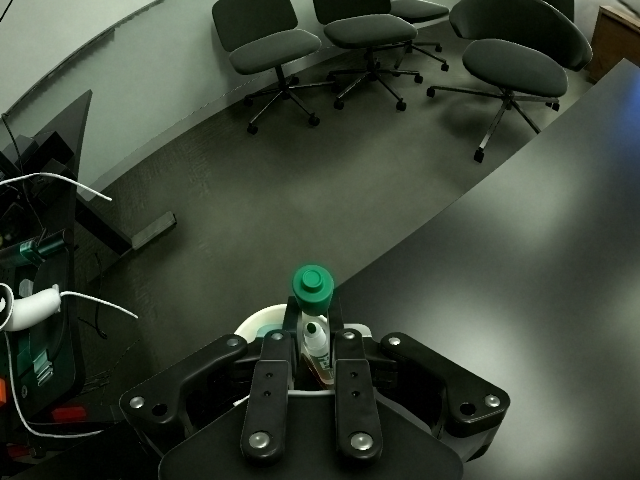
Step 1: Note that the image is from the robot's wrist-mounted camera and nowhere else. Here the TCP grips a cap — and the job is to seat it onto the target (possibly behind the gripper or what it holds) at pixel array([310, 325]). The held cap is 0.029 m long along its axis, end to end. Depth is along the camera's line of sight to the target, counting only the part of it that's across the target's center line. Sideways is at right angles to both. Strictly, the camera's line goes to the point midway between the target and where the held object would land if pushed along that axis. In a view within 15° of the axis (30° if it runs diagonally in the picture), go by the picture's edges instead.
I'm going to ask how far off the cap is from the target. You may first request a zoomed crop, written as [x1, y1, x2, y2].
[280, 250, 380, 350]
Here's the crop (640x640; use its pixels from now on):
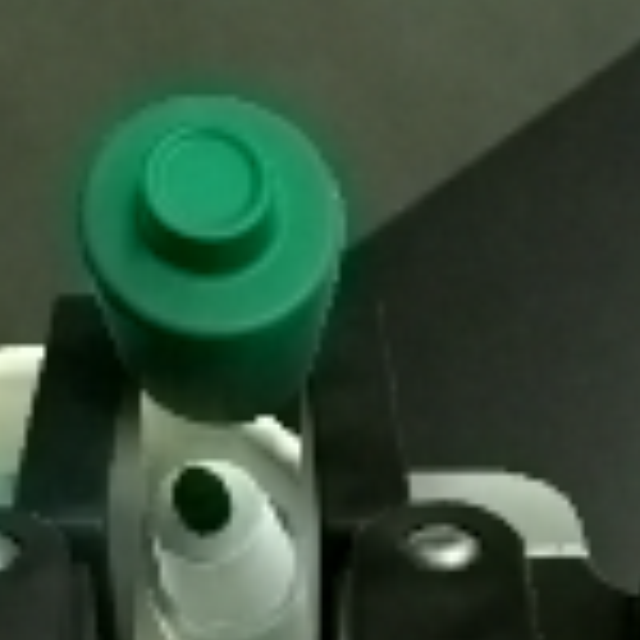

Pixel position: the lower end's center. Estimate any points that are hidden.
[216, 331]

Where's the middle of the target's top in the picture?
[193, 482]

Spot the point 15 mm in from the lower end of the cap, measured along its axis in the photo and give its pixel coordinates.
[211, 253]

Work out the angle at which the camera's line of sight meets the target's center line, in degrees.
20.7

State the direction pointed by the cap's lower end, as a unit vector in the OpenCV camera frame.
[0.01, 0.56, 0.83]

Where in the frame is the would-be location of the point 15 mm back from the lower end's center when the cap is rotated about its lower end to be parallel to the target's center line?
[175, 257]

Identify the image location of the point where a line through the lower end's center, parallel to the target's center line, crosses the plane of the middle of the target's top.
[274, 436]

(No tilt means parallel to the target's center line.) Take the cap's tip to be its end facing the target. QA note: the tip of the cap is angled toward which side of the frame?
Left

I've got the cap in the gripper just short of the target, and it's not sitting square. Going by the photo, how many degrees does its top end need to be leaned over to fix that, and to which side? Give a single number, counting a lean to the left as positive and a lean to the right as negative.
8.9°
